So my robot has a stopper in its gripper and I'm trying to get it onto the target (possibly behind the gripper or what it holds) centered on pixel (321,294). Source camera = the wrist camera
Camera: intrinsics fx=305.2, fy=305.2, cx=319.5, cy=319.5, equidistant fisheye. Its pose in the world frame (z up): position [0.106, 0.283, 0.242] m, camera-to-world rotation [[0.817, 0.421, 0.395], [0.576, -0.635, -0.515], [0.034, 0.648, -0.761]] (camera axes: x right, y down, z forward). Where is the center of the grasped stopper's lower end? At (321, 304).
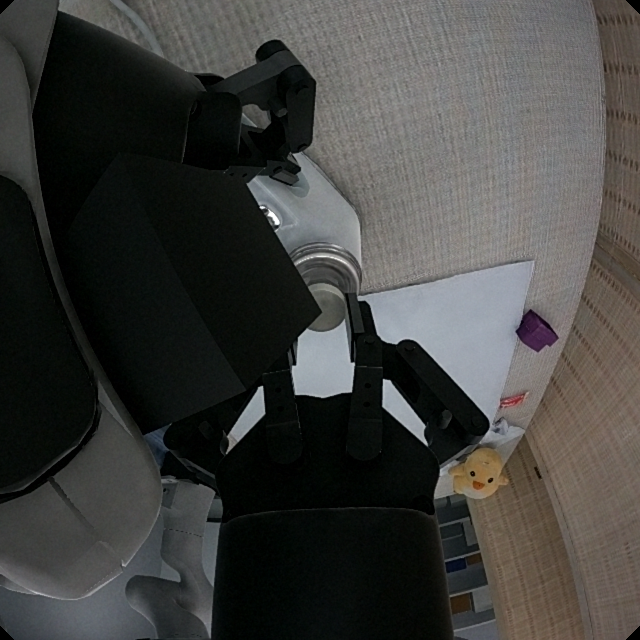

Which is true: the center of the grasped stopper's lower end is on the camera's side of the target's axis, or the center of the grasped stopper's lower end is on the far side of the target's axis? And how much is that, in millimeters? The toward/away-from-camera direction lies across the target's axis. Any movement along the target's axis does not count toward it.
4 mm to the far side
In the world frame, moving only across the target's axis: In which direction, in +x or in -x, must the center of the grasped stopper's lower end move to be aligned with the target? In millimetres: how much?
2 mm -x
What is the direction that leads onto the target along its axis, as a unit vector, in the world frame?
[0.00, 0.00, -1.00]
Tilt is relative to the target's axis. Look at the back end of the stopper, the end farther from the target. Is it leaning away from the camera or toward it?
Toward it
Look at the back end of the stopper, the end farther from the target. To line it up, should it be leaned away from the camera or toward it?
Away
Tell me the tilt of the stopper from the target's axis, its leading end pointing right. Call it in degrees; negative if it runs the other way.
+1
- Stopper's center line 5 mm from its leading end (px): (321, 309)
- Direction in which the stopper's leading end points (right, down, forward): [-0.01, -0.57, 0.82]
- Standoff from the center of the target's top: 5 mm
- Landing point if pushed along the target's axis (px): (320, 299)
